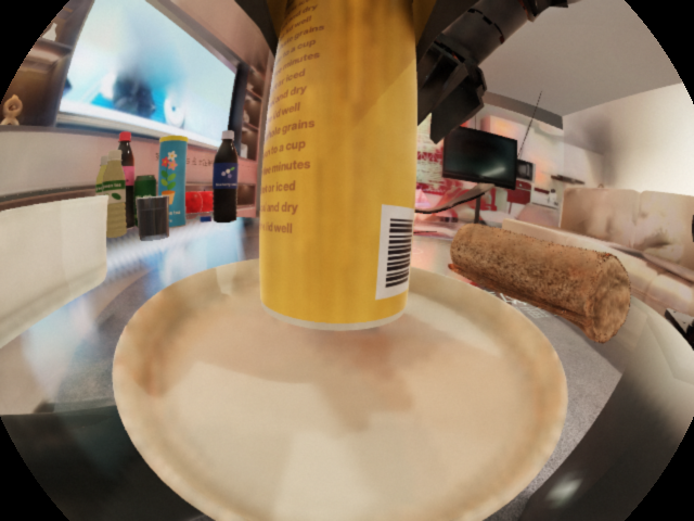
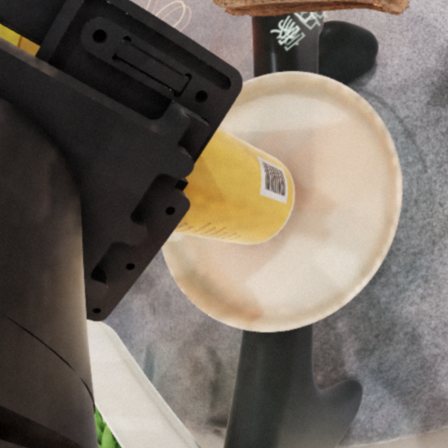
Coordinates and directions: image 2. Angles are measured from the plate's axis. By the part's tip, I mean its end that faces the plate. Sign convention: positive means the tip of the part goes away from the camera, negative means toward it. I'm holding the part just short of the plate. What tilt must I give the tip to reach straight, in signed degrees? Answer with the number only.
4.9
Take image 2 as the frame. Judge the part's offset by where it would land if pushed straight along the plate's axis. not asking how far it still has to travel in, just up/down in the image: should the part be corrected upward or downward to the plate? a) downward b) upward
b
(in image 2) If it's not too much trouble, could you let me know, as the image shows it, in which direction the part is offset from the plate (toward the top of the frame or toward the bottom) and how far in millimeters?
Toward the bottom of the frame, 2.7 mm
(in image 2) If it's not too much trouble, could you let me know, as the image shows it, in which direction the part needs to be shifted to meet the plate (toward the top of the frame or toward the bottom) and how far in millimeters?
Toward the top of the frame, 2.7 mm
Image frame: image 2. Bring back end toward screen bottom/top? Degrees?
Toward screen bottom, 1.6°
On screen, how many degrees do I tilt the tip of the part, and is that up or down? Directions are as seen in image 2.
1.6°, up
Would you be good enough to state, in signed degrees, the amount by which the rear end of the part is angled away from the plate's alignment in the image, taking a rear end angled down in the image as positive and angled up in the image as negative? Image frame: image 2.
-1.6°
